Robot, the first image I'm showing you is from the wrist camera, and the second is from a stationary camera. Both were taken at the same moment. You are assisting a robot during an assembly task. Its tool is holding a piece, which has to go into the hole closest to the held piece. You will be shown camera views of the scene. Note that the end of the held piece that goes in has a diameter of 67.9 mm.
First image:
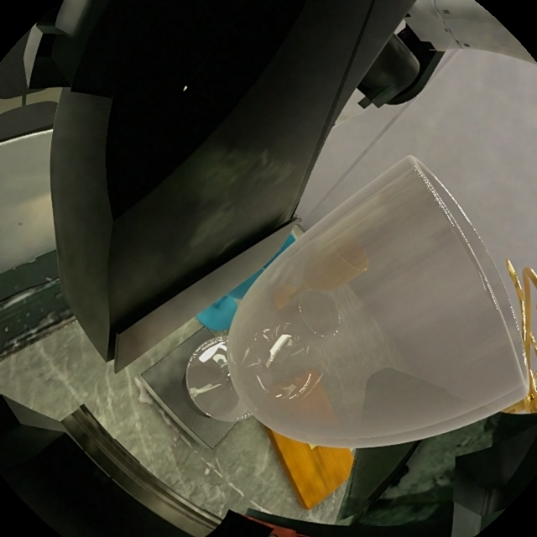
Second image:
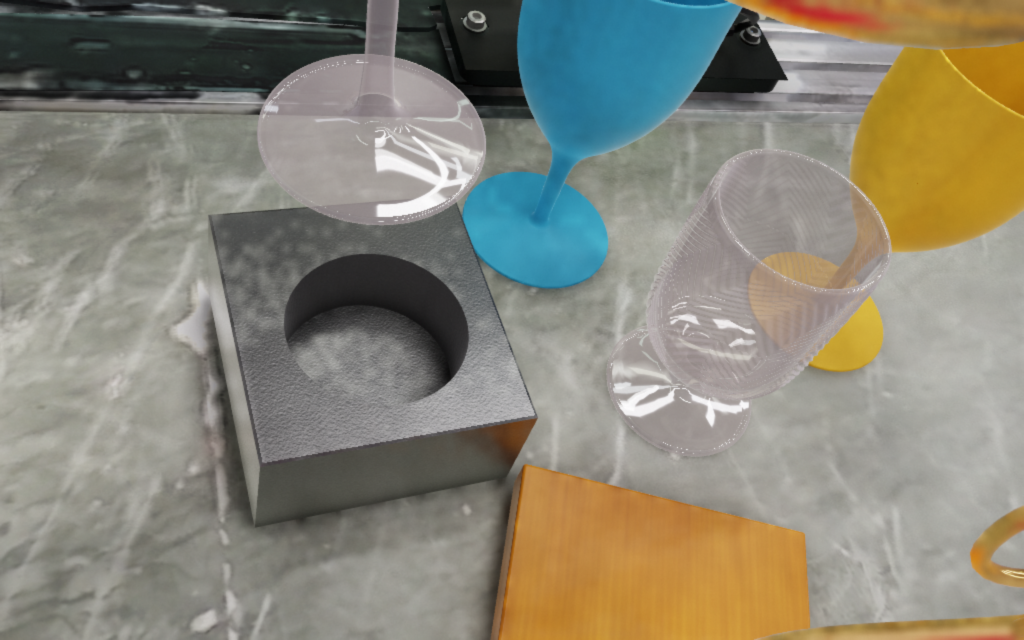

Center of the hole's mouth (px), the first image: [212, 388]
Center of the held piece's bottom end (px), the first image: [229, 378]
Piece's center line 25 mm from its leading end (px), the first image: [241, 375]
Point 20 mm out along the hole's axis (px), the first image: [217, 386]
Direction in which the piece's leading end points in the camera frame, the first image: [-0.46, 0.49, 0.74]
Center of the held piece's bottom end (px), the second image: [373, 138]
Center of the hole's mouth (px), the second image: [378, 325]
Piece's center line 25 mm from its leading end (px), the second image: [378, 76]
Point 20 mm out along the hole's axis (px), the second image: [385, 294]
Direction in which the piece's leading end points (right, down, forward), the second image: [-0.17, 0.54, 0.82]
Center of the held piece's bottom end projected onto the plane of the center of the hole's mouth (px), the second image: [341, 314]
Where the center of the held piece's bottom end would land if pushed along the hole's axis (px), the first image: [200, 390]
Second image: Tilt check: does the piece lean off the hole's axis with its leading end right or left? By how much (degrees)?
4° right
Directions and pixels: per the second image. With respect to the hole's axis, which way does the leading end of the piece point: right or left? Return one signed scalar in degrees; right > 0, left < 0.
+4
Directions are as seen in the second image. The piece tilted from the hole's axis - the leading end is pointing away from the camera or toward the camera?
Away
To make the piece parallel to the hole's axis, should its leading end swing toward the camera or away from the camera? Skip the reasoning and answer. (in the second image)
Toward
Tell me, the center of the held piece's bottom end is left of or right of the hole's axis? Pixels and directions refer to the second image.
Left
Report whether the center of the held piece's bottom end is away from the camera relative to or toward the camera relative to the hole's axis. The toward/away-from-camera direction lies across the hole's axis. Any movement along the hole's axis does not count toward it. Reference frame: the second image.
Away
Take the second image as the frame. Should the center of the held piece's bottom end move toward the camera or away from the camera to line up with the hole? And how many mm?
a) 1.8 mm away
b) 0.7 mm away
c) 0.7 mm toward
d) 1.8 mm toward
d
